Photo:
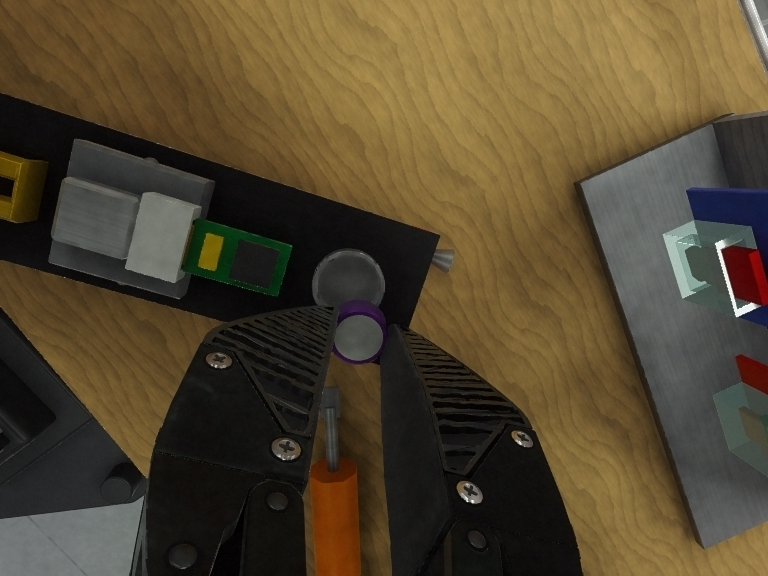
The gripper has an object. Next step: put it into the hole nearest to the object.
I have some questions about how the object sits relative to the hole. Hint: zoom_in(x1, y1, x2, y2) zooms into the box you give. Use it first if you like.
zoom_in(200, 210, 460, 470)
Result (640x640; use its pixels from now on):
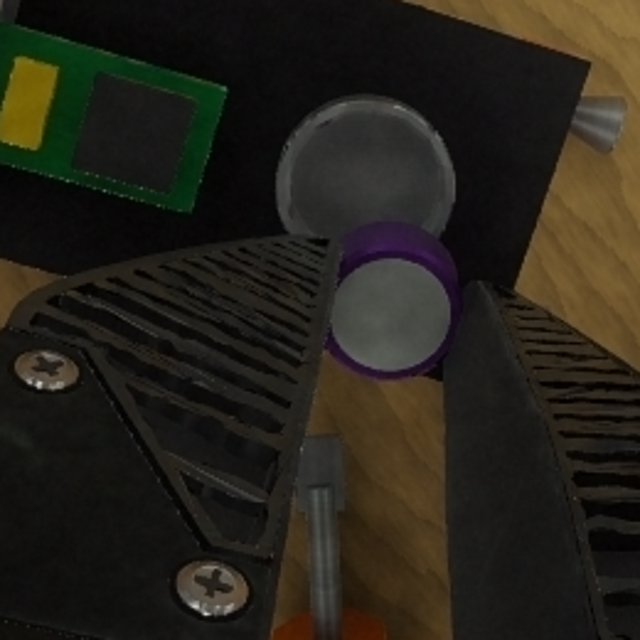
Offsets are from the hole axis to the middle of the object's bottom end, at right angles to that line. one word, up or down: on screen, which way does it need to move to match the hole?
up
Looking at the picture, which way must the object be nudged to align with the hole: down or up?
Up
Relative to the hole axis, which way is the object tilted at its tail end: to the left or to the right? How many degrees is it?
left, 1°
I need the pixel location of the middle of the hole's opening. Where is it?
(365, 189)
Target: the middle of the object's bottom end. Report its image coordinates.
(388, 285)
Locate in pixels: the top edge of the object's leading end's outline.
(387, 219)
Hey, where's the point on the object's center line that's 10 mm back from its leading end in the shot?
(390, 315)
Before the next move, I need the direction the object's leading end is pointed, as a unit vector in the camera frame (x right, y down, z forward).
[-0.08, -0.29, 0.95]
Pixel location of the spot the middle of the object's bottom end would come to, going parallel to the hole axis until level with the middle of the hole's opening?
(387, 282)
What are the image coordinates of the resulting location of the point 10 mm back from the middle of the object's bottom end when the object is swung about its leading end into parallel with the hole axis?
(392, 308)
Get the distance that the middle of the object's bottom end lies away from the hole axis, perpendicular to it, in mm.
12.6 mm
